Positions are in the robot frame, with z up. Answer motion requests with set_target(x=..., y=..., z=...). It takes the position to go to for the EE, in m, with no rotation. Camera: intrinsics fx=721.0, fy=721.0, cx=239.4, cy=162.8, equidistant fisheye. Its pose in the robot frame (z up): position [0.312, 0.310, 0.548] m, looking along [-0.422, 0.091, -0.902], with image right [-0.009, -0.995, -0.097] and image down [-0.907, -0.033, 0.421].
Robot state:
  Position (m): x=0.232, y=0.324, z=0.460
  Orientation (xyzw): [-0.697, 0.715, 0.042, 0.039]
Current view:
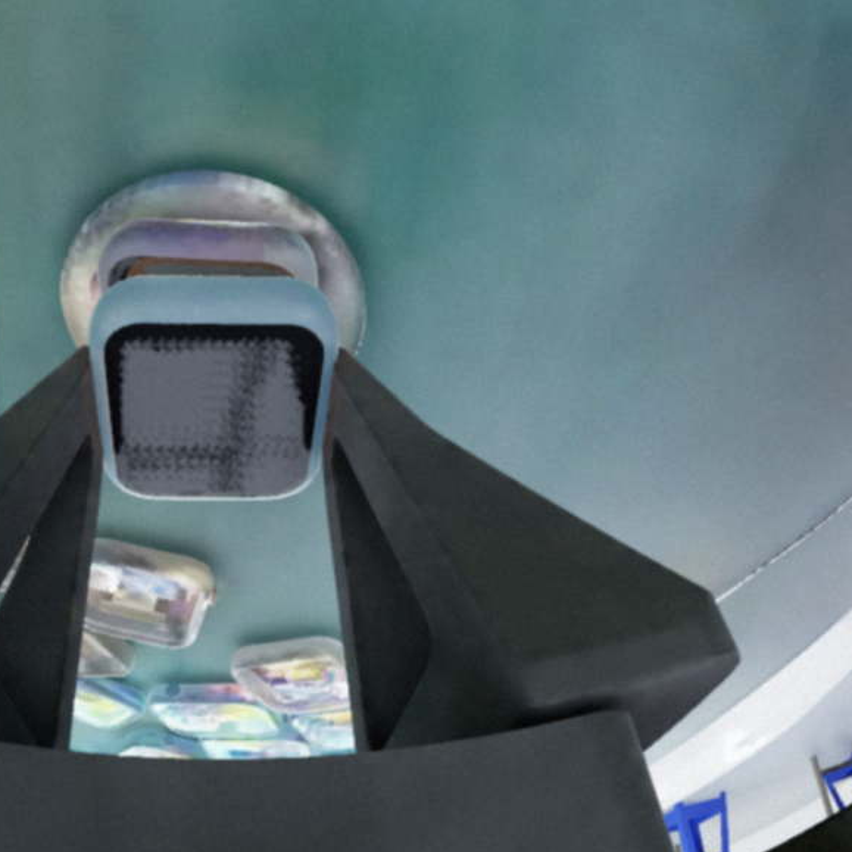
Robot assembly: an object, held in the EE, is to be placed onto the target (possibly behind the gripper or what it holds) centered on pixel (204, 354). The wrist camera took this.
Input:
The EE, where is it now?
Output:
x=0.232, y=0.324, z=0.460
